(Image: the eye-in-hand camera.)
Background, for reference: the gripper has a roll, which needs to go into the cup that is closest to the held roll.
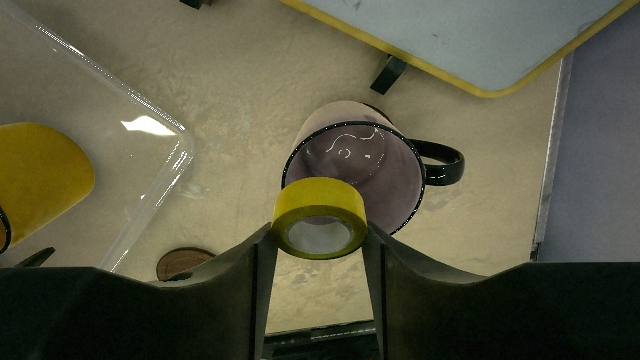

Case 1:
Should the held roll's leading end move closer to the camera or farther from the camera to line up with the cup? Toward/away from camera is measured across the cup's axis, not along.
farther
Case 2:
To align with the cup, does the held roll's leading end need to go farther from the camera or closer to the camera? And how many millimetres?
6.1 mm farther
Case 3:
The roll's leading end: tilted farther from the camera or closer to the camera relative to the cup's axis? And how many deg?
17° closer
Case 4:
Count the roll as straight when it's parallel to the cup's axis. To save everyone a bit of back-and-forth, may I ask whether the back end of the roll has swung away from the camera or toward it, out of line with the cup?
Away
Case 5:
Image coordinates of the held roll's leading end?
(319, 208)
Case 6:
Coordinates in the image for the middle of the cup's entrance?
(352, 190)
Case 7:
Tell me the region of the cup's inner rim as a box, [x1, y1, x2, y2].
[285, 125, 421, 243]
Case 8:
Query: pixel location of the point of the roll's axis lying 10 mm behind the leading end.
(319, 223)
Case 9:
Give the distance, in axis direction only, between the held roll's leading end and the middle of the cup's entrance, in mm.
26.5
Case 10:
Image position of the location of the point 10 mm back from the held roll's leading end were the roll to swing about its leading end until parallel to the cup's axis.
(319, 219)
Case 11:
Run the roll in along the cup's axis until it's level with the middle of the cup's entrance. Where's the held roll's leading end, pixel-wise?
(319, 185)
